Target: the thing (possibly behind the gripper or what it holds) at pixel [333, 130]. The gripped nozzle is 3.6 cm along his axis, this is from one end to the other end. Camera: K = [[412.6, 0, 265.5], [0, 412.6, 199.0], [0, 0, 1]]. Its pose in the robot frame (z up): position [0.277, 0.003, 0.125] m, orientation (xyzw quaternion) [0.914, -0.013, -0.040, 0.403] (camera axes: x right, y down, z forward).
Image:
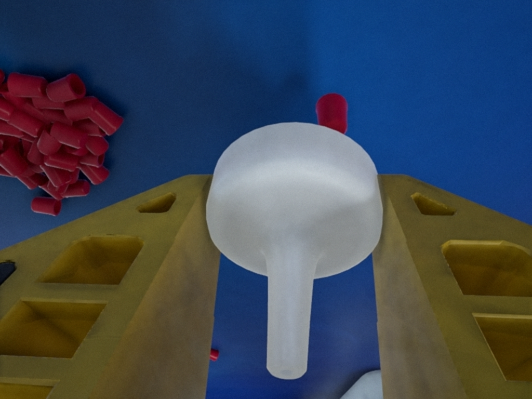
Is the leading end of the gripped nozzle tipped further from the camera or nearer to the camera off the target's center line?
further

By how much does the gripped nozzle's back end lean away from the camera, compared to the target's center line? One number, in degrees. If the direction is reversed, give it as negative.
-2

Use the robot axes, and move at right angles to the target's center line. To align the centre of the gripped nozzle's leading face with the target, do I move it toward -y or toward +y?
-y

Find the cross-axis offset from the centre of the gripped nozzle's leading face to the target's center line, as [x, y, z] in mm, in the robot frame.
[9.3, -7.2, 0.0]

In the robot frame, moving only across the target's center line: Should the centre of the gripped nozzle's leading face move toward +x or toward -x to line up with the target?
+x

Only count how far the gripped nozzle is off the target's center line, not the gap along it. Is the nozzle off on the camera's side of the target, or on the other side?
the camera's side

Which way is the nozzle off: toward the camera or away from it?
Toward the camera, 7.8 mm.

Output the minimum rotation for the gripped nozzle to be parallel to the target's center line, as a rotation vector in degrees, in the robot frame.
[2, 1, 0]

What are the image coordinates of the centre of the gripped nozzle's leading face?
[294, 189]

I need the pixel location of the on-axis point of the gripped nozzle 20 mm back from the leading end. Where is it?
[290, 274]

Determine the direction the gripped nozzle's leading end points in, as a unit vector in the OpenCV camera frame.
[0.08, -0.71, 0.70]

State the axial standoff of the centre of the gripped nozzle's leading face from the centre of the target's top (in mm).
27.6

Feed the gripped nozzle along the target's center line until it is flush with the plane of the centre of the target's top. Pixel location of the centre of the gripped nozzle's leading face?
[296, 107]

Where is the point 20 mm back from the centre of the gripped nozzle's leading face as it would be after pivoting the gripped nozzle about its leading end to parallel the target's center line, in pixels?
[292, 276]
